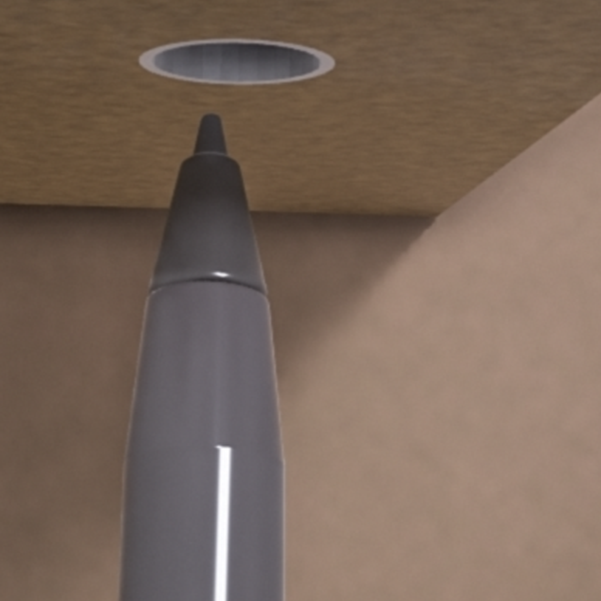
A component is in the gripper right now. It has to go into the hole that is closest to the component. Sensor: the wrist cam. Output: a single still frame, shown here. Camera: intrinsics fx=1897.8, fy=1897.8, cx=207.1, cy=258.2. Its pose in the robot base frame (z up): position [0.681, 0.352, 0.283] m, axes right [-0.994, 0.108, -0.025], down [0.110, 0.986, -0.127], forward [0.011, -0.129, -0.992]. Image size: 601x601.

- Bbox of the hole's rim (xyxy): [152, 42, 321, 81]

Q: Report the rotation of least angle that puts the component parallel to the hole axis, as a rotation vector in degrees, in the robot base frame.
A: [-12, 2, 0]
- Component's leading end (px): (211, 112)

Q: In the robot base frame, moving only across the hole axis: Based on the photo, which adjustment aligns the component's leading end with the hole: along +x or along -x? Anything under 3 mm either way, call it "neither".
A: neither

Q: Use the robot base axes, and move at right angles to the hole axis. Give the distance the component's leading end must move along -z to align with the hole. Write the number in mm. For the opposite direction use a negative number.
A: 0

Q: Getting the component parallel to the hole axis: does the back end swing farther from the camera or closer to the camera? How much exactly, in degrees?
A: 12.6° farther

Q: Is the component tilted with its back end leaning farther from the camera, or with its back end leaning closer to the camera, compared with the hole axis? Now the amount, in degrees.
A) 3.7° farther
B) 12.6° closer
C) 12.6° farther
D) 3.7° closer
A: B
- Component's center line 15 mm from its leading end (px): (206, 348)
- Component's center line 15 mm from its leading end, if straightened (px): (206, 359)

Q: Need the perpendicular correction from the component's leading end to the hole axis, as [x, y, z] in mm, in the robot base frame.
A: [-1.5, 0.2, 0.0]

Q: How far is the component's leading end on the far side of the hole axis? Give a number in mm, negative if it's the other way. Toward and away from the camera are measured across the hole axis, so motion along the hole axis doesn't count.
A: 0

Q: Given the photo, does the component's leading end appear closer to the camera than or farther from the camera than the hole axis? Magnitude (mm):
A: 0 mm
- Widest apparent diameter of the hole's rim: 169 px
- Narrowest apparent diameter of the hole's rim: 39 px
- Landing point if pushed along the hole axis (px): (212, 62)

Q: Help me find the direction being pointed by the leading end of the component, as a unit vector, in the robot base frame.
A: [-0.12, -0.97, -0.22]
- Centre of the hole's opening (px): (236, 62)
